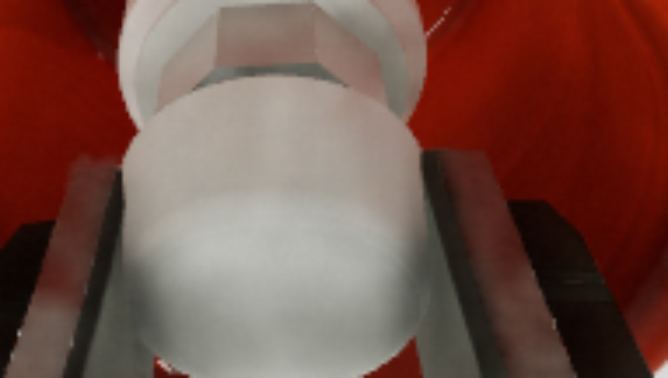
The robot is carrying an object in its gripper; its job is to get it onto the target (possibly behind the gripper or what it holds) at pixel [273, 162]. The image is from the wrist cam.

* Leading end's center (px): (271, 193)
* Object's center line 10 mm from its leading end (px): (273, 268)
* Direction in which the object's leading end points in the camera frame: [0.04, -0.73, 0.68]
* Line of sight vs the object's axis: 47°
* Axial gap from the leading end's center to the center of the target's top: 3.3 mm
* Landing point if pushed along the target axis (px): (271, 173)
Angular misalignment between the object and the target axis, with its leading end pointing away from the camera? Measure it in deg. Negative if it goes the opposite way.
-6
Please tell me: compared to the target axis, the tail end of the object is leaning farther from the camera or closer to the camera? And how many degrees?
6° farther
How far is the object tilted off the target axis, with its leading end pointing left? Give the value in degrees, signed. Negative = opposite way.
0
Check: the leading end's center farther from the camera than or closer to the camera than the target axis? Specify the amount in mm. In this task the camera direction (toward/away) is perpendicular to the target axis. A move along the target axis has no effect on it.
1.5 mm farther
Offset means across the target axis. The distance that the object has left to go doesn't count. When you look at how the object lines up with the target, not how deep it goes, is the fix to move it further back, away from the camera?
No
